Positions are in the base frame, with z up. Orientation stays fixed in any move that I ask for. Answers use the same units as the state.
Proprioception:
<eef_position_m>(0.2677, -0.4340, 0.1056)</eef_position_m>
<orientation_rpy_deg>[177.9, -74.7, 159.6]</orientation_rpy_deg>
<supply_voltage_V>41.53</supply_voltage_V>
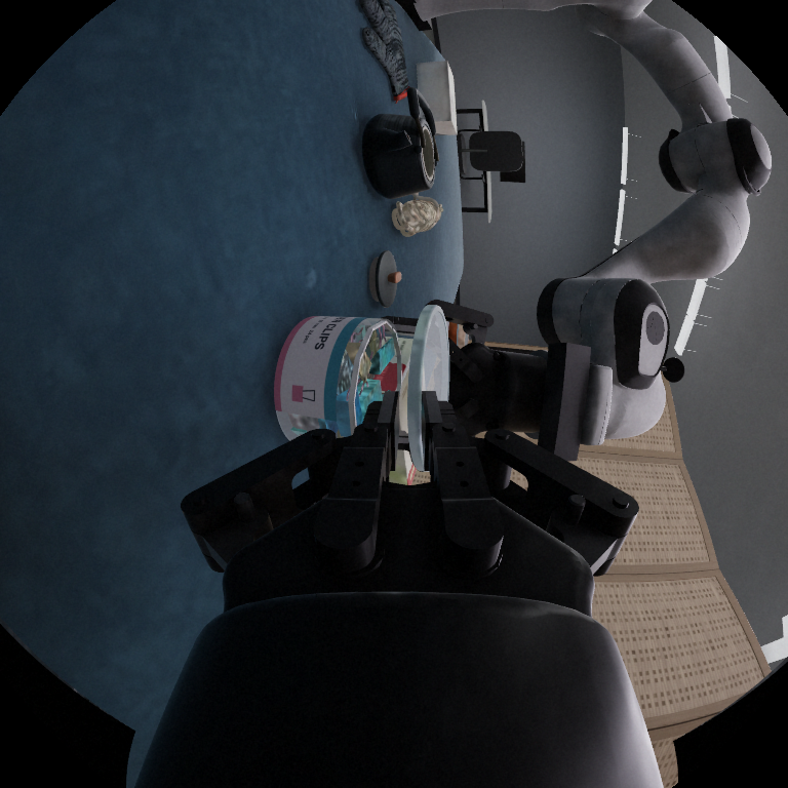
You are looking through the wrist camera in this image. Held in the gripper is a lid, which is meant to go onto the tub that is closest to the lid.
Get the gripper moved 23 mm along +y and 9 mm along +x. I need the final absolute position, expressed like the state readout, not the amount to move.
(0.2767, -0.4110, 0.1056)
